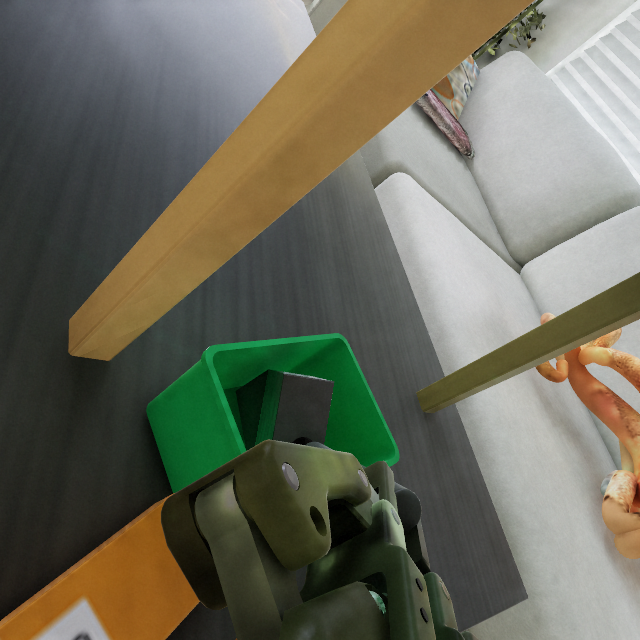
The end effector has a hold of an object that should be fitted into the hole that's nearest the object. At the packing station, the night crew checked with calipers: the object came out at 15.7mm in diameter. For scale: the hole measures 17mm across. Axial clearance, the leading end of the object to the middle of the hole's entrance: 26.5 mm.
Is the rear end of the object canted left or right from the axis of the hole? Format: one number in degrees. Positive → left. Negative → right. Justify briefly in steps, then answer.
Leading end at (312, 455)
50 mm back along its center line: (345, 476)
If it were straight, that would be at (343, 480)
The difference has a component of 2.1 px right
At about 2.04 px/mm, that's 2.1 / 2.04 = 1.0 mm
Its rear end leans asin(1.0 / 50) = 1° that way, so its leading end points left
Answer: -1
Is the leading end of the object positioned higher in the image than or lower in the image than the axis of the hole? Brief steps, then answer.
Leading end at (312, 455), hole at (302, 451)
Gap along the axis ≈ 26.5 mm
Pushed straight in, it lands at (300, 445)
Its miss has a component of 5.6 px up in the image
Scale that way ≈ 1.64 px/mm
Offset = 5.6 / 1.64 = 3.4 mm
Answer: Higher
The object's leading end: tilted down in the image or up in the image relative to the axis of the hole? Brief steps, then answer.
Leading end at (312, 455)
50 mm back along its center line: (345, 476)
If it were straight, that would be at (343, 480)
The difference has a component of 3.8 px up in the image
At about 2.2 px/mm, that's 3.8 / 2.2 = 1.7 mm
Its rear end leans asin(1.7 / 50) = 2° that way, so its leading end points down in the image
Answer: Down
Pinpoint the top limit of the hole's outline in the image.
(302, 436)
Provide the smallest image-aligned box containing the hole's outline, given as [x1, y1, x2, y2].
[289, 437, 315, 465]
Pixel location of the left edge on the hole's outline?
(288, 452)
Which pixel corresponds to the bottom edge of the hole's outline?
(302, 465)
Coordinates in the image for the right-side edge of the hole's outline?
(316, 450)
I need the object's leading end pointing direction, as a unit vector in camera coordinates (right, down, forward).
[-0.32, 0.08, 0.94]
